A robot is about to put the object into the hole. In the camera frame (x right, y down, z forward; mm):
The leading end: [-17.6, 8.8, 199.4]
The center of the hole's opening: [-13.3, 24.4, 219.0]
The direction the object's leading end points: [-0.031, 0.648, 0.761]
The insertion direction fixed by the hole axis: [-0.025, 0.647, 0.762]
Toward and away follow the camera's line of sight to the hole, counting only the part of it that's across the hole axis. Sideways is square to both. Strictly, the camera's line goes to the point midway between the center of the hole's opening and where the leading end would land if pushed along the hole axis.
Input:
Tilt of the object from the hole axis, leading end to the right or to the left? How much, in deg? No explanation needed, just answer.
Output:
0°
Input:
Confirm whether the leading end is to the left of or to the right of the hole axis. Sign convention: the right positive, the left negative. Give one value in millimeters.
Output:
-5
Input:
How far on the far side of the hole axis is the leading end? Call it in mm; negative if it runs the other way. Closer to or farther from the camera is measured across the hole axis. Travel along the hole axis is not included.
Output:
0
